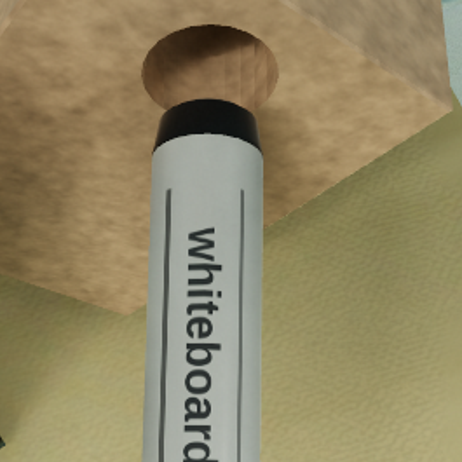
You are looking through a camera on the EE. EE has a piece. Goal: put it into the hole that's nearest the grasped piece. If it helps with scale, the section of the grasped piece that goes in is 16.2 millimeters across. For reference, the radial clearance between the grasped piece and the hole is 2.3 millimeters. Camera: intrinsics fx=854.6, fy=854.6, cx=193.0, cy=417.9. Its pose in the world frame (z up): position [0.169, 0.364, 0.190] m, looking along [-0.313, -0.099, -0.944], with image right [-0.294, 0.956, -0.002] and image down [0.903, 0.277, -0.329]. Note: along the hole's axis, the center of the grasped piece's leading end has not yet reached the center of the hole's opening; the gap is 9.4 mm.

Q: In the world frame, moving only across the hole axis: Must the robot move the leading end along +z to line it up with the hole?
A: No

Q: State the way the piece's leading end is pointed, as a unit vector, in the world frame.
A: [-0.95, -0.27, 0.16]

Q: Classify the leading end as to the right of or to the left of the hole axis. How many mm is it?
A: 0.2 mm left

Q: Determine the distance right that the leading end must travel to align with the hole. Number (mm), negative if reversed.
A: +0.2

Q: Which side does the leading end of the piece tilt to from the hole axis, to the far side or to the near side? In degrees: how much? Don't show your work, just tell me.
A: 9° to the near side

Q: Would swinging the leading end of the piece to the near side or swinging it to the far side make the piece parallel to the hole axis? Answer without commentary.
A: Far side

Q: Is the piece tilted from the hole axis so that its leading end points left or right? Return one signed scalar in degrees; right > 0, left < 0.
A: +1

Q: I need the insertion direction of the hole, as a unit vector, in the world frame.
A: [-0.96, -0.28, 0.00]

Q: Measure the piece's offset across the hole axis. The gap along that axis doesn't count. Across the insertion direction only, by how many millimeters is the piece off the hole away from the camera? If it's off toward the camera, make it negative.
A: -1.8 mm
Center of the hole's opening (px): (209, 76)
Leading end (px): (208, 120)
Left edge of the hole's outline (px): (141, 76)
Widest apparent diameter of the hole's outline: 137 px
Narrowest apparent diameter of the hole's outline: 97 px
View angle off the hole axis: 49°
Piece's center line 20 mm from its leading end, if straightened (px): (207, 239)
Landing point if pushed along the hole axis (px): (208, 68)
